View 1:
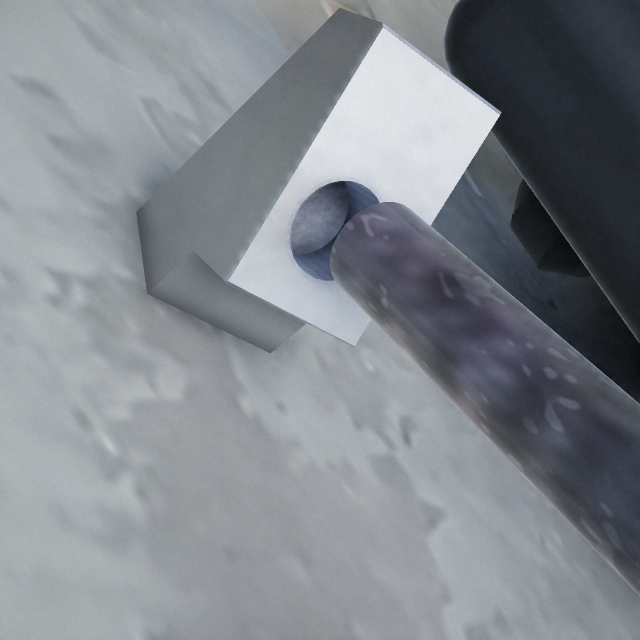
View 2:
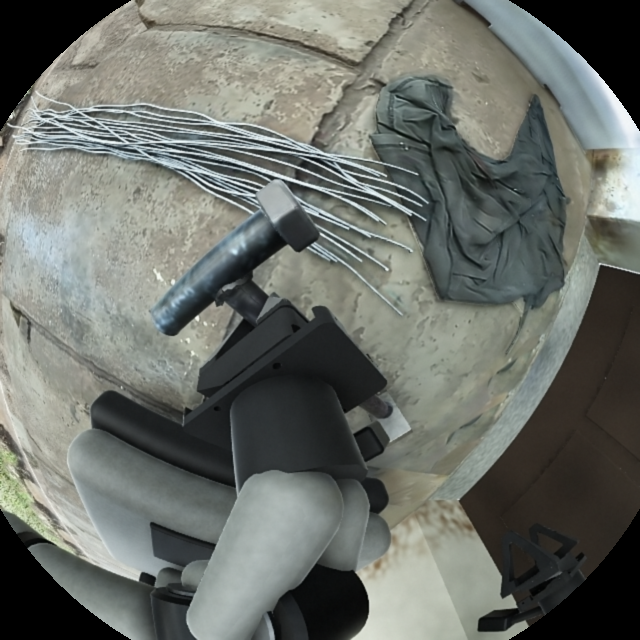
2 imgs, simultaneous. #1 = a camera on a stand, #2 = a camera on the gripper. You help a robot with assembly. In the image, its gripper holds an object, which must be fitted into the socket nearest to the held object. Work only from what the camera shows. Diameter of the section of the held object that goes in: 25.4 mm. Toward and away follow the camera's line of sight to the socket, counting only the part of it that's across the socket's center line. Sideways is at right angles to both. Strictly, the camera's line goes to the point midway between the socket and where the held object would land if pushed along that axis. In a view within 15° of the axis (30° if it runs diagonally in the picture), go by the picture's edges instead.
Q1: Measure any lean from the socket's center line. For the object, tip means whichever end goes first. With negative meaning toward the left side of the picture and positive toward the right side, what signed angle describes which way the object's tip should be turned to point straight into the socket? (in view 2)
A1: -9°

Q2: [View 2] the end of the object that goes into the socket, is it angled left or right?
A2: right

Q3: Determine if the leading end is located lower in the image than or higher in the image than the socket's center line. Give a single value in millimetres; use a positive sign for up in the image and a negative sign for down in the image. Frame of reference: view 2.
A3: -3.2

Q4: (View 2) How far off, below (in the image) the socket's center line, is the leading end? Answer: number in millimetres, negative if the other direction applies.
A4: 3.2

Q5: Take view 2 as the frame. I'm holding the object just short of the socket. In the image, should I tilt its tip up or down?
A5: Up

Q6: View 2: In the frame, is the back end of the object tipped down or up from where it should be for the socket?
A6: up
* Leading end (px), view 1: (374, 247)
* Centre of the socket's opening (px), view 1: (337, 231)
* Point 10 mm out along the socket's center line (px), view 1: (356, 244)
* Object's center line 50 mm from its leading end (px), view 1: (492, 358)
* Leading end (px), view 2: (380, 410)
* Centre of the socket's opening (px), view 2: (383, 409)
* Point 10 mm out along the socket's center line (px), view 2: (382, 407)
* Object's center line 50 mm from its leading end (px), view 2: (365, 398)
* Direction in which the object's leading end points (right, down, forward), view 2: [0.55, 0.57, 0.61]
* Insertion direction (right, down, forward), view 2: [0.40, 0.58, 0.71]
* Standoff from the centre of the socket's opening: 10.5 mm
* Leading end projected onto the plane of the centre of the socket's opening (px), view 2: (381, 412)
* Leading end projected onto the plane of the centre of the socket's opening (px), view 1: (354, 233)

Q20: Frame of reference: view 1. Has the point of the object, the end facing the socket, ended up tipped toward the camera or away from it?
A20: Toward the camera

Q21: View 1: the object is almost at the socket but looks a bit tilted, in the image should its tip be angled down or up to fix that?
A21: its tip should be angled down.

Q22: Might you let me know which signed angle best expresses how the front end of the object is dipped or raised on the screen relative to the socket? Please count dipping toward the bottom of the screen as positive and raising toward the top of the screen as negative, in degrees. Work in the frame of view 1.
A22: -6°
